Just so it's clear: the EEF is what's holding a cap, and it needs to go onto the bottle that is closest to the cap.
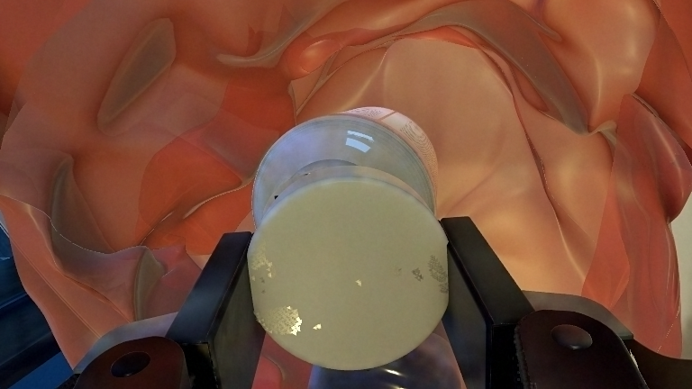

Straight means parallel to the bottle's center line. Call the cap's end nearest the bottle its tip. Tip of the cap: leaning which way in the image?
Left
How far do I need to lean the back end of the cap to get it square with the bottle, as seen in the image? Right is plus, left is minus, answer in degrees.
-12.0°
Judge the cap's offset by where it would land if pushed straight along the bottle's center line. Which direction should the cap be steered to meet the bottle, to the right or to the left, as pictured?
It should be steered to the left.
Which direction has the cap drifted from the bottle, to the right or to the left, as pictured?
It has drifted to the right.
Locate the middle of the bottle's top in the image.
(319, 234)
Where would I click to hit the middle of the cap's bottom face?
(349, 257)
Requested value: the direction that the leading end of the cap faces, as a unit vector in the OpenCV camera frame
[0.00, -0.23, 0.97]
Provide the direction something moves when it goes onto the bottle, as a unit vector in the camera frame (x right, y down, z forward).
[0.21, -0.22, 0.95]
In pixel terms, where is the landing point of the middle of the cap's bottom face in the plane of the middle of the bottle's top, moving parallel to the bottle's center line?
(361, 235)
